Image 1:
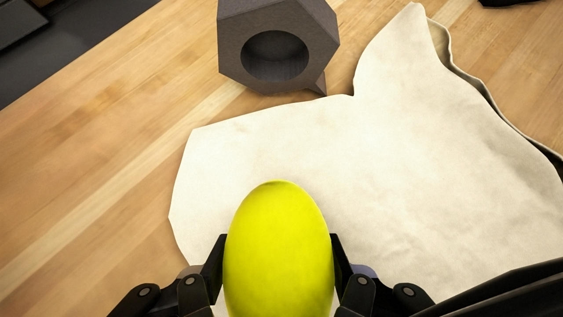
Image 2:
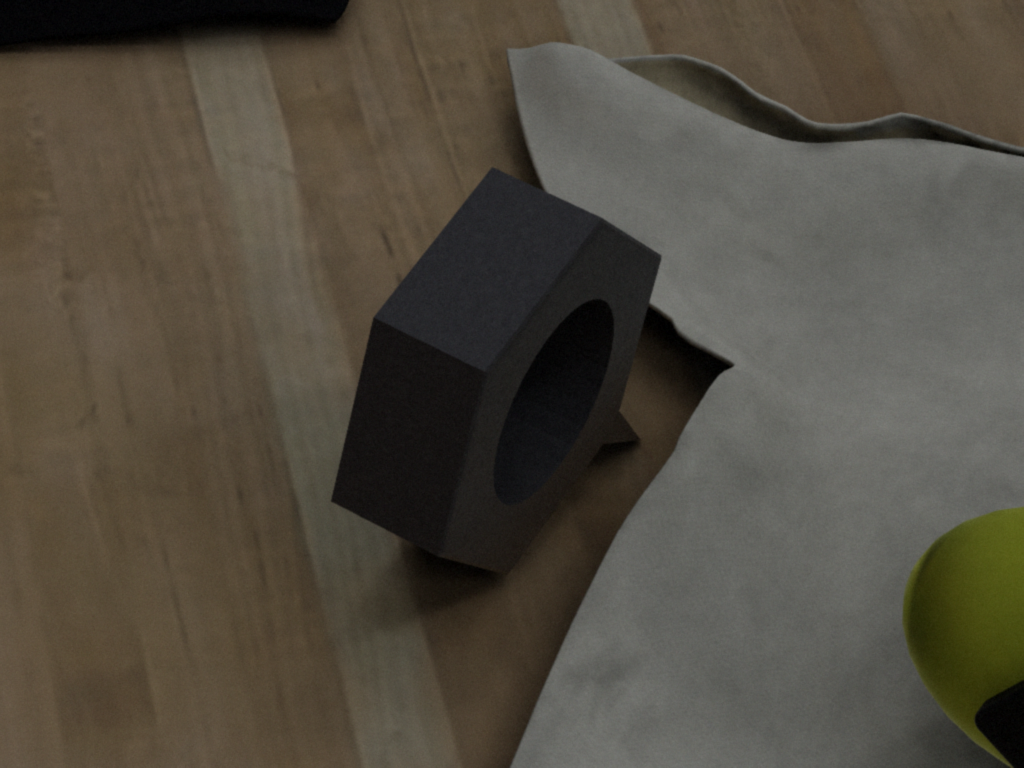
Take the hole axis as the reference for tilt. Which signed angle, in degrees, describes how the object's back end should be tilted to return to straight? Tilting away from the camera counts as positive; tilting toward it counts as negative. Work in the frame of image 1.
+4.9°
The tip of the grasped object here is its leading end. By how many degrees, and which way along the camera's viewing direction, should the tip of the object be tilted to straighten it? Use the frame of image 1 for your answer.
4.9° toward the camera
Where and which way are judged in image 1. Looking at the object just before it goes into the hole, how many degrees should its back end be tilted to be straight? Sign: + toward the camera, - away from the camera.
-4.9°
